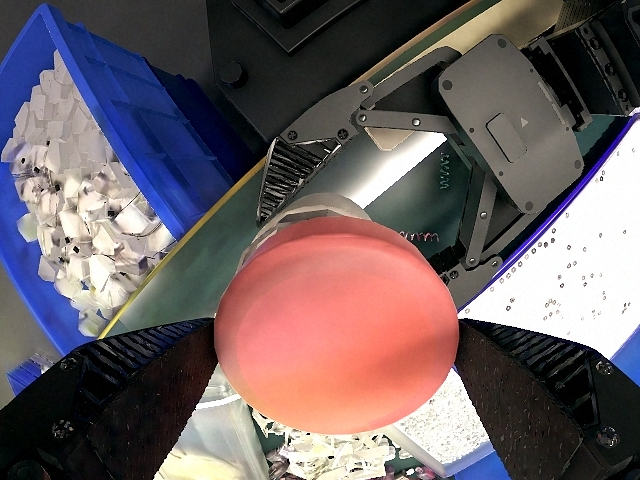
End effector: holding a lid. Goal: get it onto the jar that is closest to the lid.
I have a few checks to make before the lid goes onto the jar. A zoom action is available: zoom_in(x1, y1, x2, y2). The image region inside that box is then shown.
zoom_in(190, 80, 520, 410)
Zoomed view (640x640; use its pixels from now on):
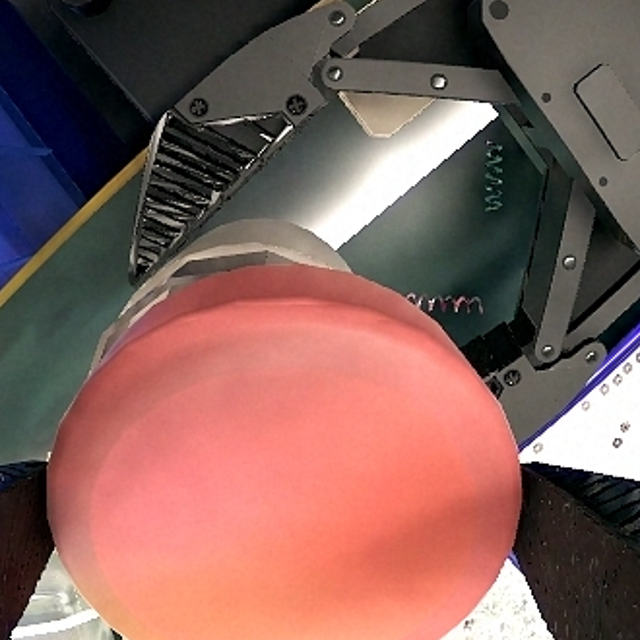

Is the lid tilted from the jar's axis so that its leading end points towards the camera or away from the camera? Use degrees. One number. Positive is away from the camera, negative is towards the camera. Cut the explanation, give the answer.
-3

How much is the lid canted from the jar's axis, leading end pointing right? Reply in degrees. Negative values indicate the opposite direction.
-1

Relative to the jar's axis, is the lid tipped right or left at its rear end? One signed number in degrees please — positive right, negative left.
1

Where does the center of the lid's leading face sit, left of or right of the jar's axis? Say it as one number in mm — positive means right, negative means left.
8.9

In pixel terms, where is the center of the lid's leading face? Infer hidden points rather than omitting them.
(284, 462)

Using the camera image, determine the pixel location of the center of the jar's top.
(242, 435)

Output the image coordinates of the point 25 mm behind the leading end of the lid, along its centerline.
(283, 541)

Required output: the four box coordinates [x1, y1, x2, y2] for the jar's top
[80, 269, 409, 569]

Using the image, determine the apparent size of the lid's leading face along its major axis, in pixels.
394 px

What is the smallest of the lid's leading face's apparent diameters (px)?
341 px

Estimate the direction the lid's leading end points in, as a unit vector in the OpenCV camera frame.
[0.05, -0.28, 0.96]

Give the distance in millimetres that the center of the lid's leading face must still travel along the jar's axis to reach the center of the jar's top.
10.8 mm

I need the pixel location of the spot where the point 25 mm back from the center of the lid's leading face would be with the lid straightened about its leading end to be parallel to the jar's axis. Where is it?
(282, 533)

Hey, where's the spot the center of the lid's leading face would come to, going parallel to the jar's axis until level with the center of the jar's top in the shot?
(284, 438)
